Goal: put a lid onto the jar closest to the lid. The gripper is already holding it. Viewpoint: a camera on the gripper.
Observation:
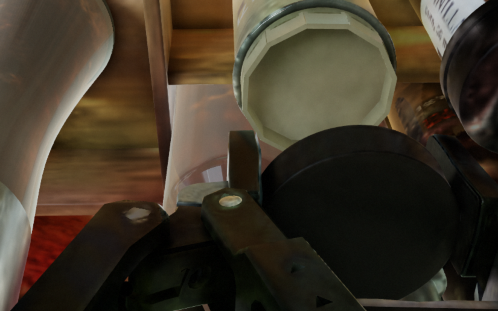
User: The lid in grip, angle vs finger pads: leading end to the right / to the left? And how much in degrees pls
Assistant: left, 0.5°

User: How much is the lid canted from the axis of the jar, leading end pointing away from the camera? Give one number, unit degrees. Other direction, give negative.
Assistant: 4.1

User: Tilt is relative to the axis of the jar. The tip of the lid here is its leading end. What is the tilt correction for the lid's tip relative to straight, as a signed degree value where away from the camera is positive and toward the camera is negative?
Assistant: -4.1°

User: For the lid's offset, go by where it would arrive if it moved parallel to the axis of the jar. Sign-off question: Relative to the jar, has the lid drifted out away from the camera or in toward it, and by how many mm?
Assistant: Out away from the camera, 14.6 mm

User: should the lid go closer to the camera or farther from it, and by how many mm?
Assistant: closer to the camera, 14.6 mm

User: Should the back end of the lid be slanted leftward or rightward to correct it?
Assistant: It should be slanted leftward.

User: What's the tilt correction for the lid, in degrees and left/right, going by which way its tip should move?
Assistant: 1.7° right

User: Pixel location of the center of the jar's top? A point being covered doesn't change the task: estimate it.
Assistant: (318, 95)

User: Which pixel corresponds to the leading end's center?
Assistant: (346, 210)

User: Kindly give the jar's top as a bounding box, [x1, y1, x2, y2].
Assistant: [242, 23, 395, 156]

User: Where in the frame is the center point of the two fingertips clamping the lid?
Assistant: (335, 160)

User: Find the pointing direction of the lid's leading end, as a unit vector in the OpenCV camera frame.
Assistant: [0.00, -0.57, 0.82]

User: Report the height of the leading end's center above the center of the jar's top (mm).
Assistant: 34.3 mm

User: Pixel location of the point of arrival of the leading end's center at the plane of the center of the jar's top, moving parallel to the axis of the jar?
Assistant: (328, 135)

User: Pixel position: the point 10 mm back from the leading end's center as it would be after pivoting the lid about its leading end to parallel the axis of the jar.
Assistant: (353, 237)

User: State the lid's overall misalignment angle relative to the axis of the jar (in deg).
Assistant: 4.5°
